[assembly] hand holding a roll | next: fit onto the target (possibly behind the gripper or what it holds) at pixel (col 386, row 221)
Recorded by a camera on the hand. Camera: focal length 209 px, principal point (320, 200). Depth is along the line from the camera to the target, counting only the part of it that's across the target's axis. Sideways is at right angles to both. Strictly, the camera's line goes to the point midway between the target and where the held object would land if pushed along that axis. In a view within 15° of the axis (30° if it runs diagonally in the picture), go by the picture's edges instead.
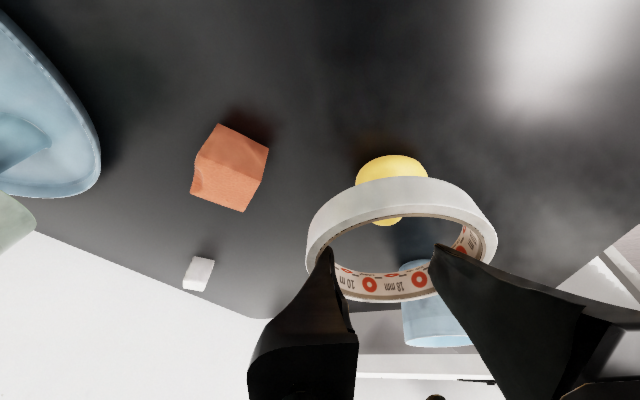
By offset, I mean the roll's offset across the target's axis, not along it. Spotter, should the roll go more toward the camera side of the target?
No
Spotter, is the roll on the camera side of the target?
Yes
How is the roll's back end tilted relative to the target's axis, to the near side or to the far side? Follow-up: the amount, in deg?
near side, 6°
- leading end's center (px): (386, 238)
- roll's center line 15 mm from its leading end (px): (392, 262)
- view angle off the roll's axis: 54°
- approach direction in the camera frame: [0.02, -0.75, 0.66]
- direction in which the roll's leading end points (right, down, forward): [0.03, -0.68, 0.74]
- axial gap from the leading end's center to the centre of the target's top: 14.2 mm
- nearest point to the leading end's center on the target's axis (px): (391, 241)
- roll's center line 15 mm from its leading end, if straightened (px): (392, 264)
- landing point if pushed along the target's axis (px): (382, 218)
